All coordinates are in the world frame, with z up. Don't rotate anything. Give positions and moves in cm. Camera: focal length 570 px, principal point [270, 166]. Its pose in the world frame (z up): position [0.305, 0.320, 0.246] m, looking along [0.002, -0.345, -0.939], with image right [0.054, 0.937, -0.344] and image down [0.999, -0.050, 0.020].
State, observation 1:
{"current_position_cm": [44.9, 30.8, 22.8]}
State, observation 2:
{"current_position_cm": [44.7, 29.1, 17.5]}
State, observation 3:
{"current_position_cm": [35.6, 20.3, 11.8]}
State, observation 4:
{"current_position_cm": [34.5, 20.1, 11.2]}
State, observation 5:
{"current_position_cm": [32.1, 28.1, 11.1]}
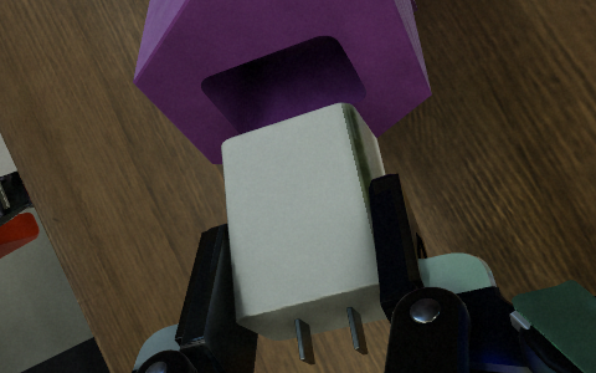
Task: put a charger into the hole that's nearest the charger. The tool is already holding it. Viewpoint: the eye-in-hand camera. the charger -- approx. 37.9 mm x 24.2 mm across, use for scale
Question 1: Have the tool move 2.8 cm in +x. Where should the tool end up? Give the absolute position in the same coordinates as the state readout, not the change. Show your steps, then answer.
Now at [32.1, 28.1, 11.1]
Move by [2.8, 0.0, 0.0]
x: 32.1 + 2.8 = 34.9
y: 28.1 + 0.0 = 28.1
z: 11.1 + 0.0 = 11.1
Final answer: [34.9, 28.1, 11.1]

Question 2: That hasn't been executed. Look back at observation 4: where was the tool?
[34.5, 20.1, 11.2]

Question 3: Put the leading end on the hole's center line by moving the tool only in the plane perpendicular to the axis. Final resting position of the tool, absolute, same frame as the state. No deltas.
[32.1, 27.7, 11.2]
